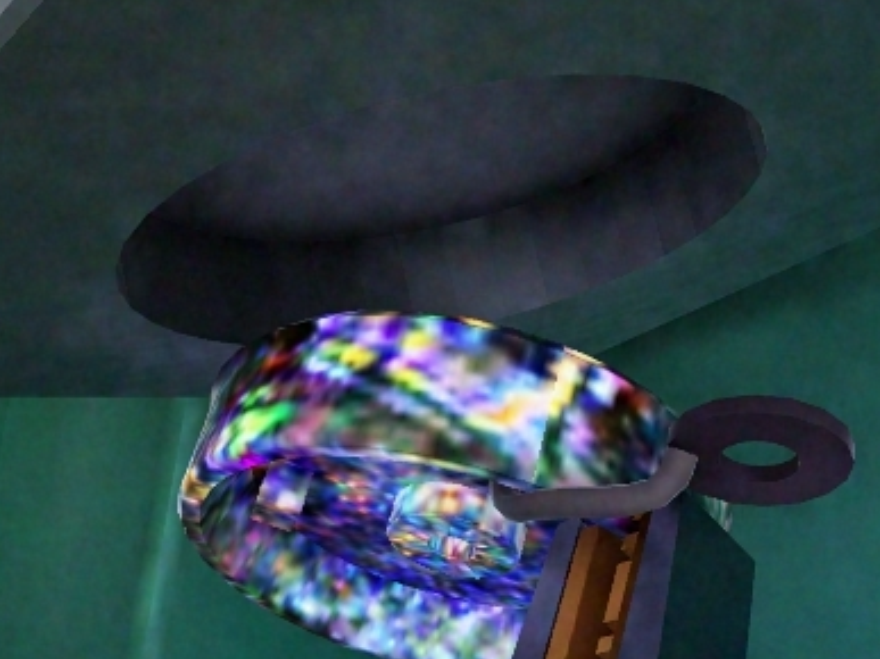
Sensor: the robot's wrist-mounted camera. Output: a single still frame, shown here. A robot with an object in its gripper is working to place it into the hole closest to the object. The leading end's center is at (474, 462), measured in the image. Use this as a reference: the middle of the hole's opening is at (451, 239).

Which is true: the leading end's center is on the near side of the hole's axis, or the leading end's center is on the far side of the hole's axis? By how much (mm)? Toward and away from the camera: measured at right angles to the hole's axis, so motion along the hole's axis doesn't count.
33.3 mm to the far side
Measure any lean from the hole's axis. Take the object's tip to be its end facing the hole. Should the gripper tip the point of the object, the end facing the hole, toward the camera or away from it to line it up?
Toward the camera
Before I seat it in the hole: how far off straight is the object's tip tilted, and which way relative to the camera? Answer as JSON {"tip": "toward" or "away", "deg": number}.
{"tip": "away", "deg": 22}
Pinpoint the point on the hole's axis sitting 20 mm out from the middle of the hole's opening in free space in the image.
(488, 400)
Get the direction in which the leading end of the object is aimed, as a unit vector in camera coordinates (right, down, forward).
[0.19, -0.87, 0.45]
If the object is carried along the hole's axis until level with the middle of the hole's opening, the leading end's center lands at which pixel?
(442, 322)
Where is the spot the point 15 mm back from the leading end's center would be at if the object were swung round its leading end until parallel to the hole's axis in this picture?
(497, 563)
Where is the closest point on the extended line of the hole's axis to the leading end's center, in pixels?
(490, 409)
